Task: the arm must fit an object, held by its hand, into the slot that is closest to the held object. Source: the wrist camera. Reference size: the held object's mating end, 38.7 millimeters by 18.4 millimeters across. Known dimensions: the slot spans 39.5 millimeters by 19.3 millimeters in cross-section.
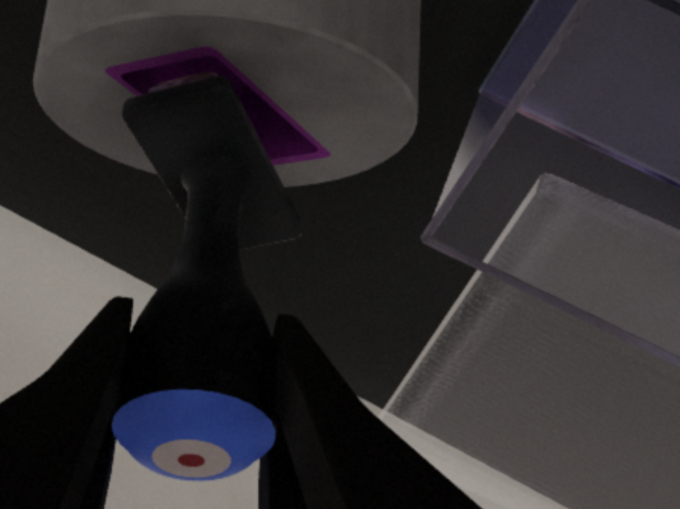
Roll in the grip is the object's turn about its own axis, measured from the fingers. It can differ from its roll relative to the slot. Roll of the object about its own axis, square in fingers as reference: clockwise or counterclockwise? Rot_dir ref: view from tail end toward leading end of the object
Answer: counterclockwise

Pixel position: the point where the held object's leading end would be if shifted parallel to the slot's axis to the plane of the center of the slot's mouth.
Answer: [223, 106]

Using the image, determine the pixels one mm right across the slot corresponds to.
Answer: 5.5

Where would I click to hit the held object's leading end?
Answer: [219, 143]

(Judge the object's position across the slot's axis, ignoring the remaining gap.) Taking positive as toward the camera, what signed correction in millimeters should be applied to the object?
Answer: -3.5 mm

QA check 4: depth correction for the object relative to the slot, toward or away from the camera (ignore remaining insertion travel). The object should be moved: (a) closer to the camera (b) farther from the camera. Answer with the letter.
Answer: b

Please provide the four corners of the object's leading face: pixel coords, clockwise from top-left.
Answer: [147, 83], [217, 65], [284, 197], [222, 210]

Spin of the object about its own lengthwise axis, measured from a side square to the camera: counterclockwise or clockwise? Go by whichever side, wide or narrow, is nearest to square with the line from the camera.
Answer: counterclockwise

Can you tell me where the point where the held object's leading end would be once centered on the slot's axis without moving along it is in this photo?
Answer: [221, 152]

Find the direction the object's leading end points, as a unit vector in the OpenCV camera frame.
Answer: [0.04, -0.74, 0.67]

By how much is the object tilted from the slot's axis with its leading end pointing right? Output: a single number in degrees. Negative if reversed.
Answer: -1

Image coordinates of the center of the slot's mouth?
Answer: [225, 115]

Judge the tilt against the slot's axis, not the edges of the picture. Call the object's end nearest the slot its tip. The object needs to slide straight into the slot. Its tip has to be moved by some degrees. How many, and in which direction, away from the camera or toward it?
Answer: 20 degrees, toward the camera.

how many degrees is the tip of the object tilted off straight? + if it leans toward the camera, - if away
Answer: -20°

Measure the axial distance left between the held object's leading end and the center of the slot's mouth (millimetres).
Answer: 7.2

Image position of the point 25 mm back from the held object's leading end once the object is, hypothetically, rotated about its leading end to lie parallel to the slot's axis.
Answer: [205, 280]

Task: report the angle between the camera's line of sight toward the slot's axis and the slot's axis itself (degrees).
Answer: 64

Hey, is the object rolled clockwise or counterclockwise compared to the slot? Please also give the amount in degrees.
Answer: 8° clockwise

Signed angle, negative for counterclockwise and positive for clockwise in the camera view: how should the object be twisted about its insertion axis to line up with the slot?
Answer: -8°
